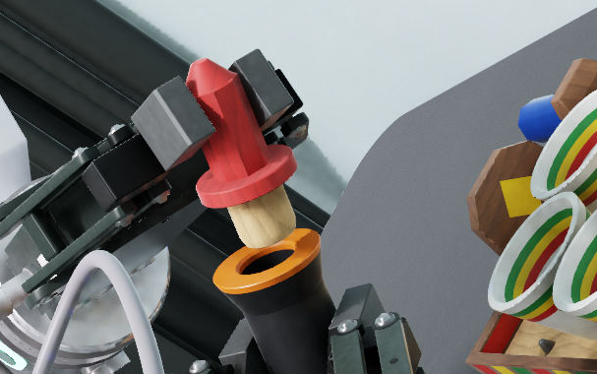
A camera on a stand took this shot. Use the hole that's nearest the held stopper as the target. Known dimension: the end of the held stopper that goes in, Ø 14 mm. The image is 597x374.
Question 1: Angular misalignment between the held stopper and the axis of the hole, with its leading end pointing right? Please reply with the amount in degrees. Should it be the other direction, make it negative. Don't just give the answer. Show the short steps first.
Leading end at (271, 235)
30 mm back along its center line: (224, 122)
If it were straight, that would be at (221, 122)
The difference has a component of 2.4 px right
At about 4.37 px/mm, that's 2.4 / 4.37 = 0.5 mm
Its back end leans asin(0.5 / 30) = 1° that way, so its leading end points left
Answer: -1
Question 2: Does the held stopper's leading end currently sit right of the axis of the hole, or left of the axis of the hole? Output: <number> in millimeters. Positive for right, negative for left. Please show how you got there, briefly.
Leading end at (271, 235), hole at (266, 257)
Gap along the axis ≈ 7.1 mm
Pushed straight in, it lands at (282, 261)
Its miss has a component of 13.6 px right
Scale that way ≈ 4.21 px/mm
Offset = 13.6 / 4.21 = 3.2 mm
Answer: 3.2
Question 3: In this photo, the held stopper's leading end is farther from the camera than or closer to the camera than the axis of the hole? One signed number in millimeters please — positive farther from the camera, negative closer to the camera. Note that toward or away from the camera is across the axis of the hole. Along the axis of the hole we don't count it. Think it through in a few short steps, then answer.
Leading end at (271, 235), hole at (266, 257)
Gap along the axis ≈ 7.1 mm
Pushed straight in, it lands at (282, 261)
Its miss has a component of 10.5 px closer to the camera
Scale that way ≈ 1.49 px/mm
Offset = 10.5 / 1.49 = 7.0 mm
Answer: -7.0
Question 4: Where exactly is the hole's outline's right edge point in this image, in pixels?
(294, 244)
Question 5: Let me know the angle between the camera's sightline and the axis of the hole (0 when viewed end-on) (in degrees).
69°
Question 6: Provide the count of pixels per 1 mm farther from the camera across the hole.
1.5
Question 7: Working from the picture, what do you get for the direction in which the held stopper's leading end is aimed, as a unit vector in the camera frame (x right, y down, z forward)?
[0.36, 0.87, 0.35]
